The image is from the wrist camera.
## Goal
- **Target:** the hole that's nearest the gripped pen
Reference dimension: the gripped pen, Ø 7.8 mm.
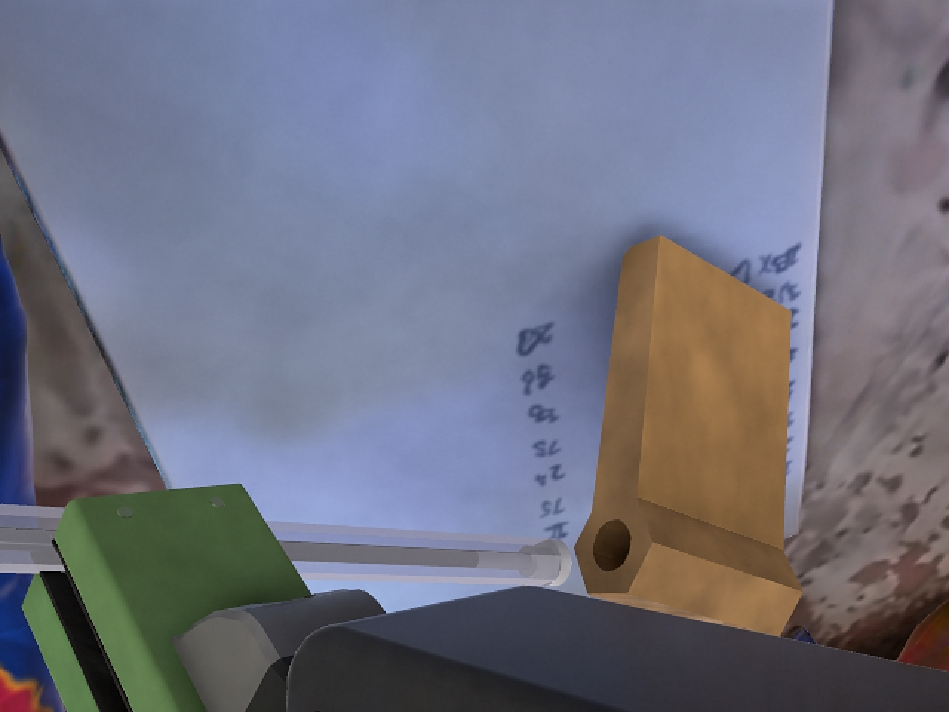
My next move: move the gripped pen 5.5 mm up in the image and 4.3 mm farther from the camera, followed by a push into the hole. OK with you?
No. Swing the gripped pen's back end 10° up in the image and 2° farther from the camera, pivoting on its leading end. Then make that move, and slide it straight in.
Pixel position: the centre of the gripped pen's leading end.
(558, 562)
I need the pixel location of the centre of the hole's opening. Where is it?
(611, 545)
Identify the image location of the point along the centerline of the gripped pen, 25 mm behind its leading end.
(437, 557)
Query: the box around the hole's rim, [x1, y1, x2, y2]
[592, 519, 631, 571]
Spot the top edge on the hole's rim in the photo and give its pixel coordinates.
(618, 519)
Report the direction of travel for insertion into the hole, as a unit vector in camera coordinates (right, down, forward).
[0.78, 0.33, 0.54]
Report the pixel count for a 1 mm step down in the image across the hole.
5.6
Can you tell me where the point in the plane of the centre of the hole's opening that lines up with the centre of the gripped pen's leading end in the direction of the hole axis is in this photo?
(619, 580)
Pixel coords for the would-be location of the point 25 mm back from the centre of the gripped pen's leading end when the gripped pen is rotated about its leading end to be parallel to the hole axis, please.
(440, 528)
